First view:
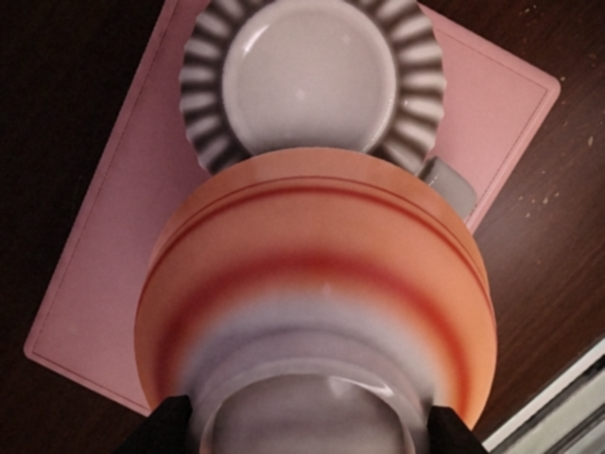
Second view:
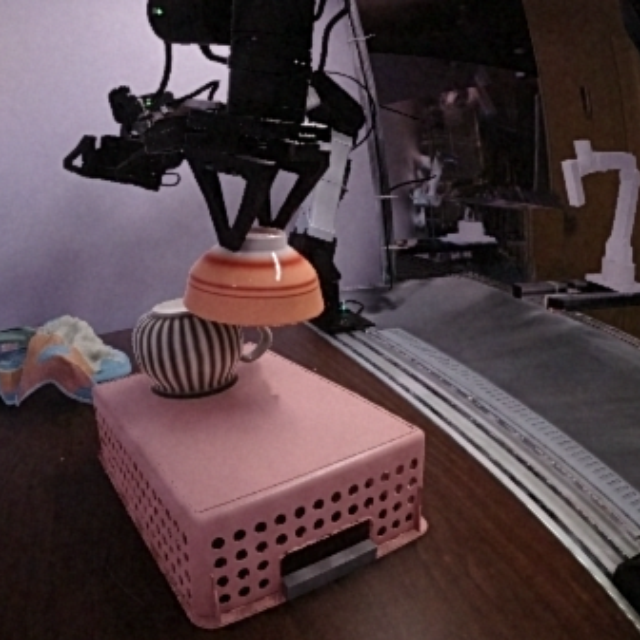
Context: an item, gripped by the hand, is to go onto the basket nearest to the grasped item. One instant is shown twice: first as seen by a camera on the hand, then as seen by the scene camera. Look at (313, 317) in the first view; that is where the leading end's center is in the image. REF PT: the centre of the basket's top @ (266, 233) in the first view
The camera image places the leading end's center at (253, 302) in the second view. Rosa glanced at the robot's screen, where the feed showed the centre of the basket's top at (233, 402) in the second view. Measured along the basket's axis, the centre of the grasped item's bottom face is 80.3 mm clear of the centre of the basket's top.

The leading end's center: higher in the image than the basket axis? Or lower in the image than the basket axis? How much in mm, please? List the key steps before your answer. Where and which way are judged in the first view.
Leading end at (313, 317), basket at (266, 233)
Gap along the axis ≈ 80.3 mm
Pushed straight on, it lands at (318, 257)
Its miss has a component of 23.1 px toward the bottom of the picture
Scale that way ≈ 1.85 px/mm
Offset = 23.1 / 1.85 = 12.5 mm
So: Lower, 12.5 mm
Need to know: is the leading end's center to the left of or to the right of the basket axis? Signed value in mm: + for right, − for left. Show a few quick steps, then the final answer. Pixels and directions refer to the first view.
Leading end at (313, 317), basket at (266, 233)
Gap along the axis ≈ 80.3 mm
Pushed straight on, it lands at (318, 257)
Its miss has a component of 51.9 px right
Scale that way ≈ 1.89 px/mm
Offset = 51.9 / 1.89 = 27.5 mm
So: 27.5
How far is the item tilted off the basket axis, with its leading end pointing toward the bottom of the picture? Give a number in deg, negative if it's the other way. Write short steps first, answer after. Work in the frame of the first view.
Leading end at (313, 317)
50 mm back along its center line: (308, 430)
If it were straight, that would be at (307, 405)
The difference has a component of 27.2 px toward the bottom of the picture
At about 3.97 px/mm, that's 27.2 / 3.97 = 6.9 mm
Its back end leans asin(6.9 / 50) = 8° that way, so its leading end points toward the top of the picture
So: -8
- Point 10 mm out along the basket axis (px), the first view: (263, 237)
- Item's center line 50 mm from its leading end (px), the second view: (252, 242)
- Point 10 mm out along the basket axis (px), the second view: (232, 391)
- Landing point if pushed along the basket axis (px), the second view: (262, 392)
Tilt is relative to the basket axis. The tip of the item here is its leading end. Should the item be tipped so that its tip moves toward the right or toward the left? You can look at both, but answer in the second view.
Its tip should move toward the right.
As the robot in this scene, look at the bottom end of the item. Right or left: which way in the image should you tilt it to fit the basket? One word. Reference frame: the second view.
right
